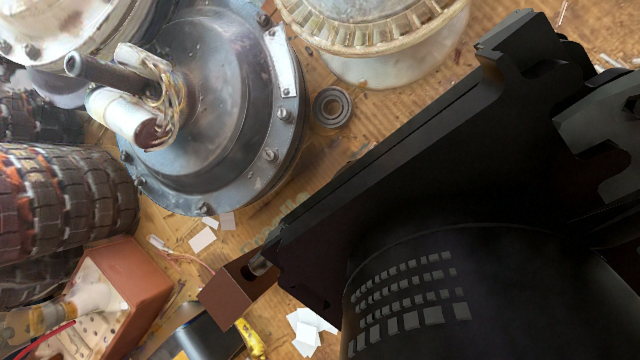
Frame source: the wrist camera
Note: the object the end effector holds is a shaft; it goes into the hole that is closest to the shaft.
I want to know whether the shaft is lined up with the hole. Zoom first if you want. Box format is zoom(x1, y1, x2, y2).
zoom(200, 220, 300, 320)
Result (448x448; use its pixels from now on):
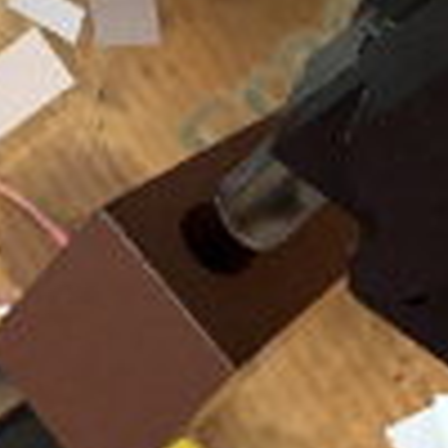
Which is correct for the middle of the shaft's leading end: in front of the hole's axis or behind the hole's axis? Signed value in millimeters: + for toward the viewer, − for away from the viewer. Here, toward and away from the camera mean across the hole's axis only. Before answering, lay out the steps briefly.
Leading end at (243, 219), hole at (218, 238)
Gap along the axis ≈ 11.1 mm
Pushed straight in, it lands at (205, 260)
Its miss has a component of 25.4 px toward the viewer
Scale that way ≈ 3.99 px/mm
Offset = 25.4 / 3.99 = 6.4 mm
Answer: 6.4
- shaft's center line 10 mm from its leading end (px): (280, 184)
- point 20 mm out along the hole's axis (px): (285, 165)
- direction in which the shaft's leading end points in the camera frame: [-0.69, 0.67, 0.26]
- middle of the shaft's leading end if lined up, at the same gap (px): (255, 197)
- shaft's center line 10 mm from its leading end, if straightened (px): (278, 181)
